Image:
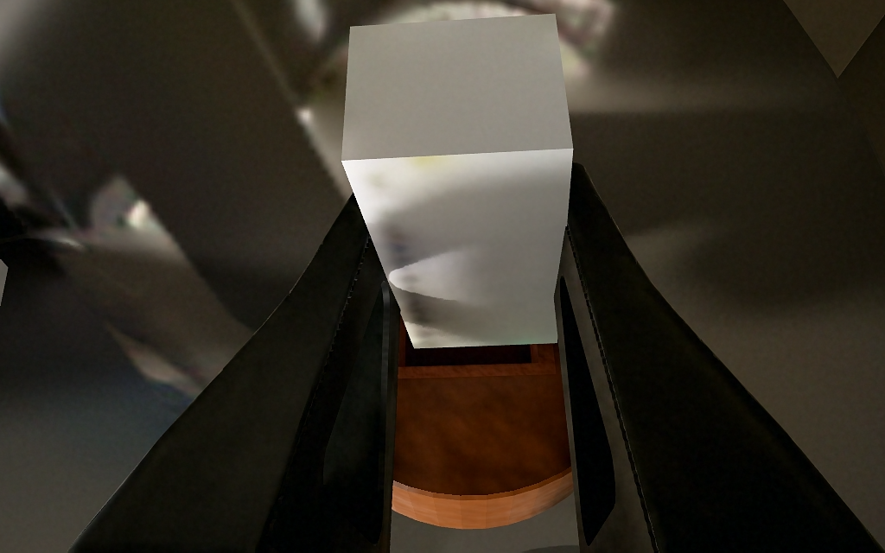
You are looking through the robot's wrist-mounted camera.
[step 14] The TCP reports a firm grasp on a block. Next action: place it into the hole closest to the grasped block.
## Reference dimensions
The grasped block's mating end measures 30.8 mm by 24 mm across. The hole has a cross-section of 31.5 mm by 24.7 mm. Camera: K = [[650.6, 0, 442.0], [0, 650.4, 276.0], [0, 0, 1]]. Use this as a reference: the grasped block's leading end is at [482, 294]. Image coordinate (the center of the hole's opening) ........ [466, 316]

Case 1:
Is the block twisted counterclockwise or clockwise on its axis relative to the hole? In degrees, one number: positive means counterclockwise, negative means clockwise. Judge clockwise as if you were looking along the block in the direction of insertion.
0
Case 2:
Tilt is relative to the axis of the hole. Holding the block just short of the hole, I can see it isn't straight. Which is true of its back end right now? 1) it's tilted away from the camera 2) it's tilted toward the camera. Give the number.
2
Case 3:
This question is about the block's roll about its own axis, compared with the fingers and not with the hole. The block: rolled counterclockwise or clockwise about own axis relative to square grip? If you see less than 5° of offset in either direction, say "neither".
neither
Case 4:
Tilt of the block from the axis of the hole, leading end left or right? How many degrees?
Right, 1°
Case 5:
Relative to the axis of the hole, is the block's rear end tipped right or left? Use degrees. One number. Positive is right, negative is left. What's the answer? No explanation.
-1
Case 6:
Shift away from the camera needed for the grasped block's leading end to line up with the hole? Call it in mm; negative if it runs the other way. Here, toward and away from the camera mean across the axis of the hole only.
0.3
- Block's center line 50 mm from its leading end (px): [480, 155]
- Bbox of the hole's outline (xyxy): [398, 270, 538, 367]
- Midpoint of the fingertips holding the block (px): [471, 190]
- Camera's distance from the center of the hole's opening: 15.3 cm
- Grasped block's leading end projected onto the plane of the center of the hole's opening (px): [482, 317]
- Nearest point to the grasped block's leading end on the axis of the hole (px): [466, 293]
